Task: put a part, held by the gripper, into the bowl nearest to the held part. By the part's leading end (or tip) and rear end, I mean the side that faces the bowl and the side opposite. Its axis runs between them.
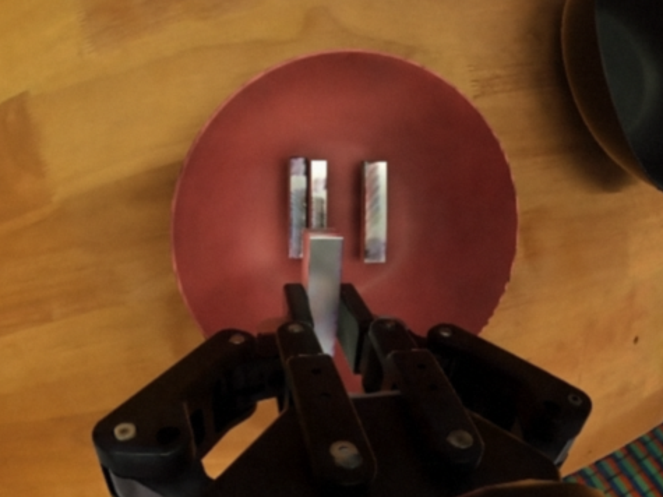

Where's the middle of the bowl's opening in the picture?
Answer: [363, 242]
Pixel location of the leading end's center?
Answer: [315, 295]
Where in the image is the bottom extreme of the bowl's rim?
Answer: [342, 402]
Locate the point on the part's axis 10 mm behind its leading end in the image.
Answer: [320, 304]
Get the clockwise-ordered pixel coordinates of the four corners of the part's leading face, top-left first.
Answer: [302, 227], [334, 227], [325, 355], [297, 356]
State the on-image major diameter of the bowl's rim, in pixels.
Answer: 352
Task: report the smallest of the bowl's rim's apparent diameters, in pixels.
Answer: 338
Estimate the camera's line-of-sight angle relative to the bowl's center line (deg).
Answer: 20.2
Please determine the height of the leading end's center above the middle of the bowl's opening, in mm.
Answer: 11.9
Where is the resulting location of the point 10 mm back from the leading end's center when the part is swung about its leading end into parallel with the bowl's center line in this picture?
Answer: [319, 304]
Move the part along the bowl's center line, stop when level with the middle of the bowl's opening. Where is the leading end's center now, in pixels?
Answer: [311, 286]
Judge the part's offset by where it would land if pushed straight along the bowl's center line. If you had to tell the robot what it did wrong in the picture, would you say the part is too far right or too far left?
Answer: I'd say it's too far left.
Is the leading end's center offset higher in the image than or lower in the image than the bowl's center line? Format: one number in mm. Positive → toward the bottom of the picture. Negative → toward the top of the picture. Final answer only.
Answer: +20.8
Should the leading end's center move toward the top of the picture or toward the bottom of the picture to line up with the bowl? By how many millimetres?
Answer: 20.8 mm up
